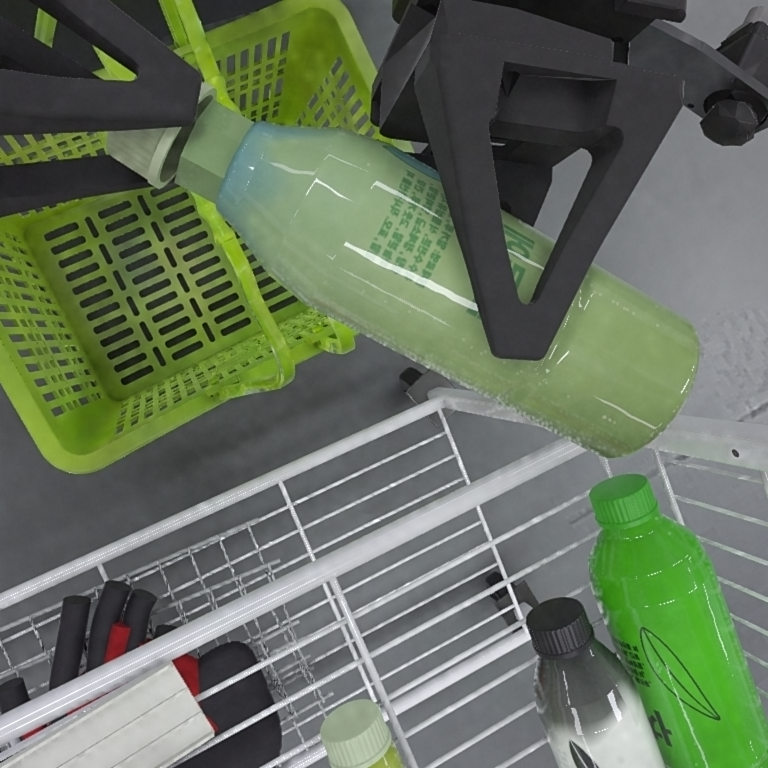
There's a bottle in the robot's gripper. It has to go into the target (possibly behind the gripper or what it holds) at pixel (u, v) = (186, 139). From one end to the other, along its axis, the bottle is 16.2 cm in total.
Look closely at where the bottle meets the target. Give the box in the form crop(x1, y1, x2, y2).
crop(90, 10, 480, 400)
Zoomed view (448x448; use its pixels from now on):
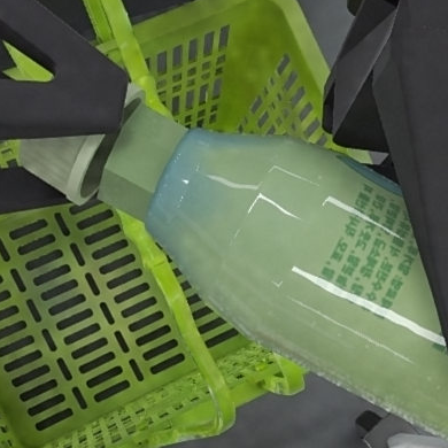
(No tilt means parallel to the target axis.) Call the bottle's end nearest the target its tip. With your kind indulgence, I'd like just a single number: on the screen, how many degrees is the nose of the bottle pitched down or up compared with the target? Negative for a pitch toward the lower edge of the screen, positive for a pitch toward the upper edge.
-5°
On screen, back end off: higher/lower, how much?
Higher, 5°
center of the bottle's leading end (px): (121, 153)
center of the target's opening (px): (110, 148)
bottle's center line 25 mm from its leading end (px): (213, 203)
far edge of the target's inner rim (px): (119, 154)
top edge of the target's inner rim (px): (140, 97)
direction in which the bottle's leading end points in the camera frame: [-0.87, -0.44, -0.21]
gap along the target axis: 2.8 mm
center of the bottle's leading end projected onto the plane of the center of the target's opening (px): (111, 146)
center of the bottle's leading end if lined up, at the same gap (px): (120, 155)
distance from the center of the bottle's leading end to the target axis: 0.5 mm
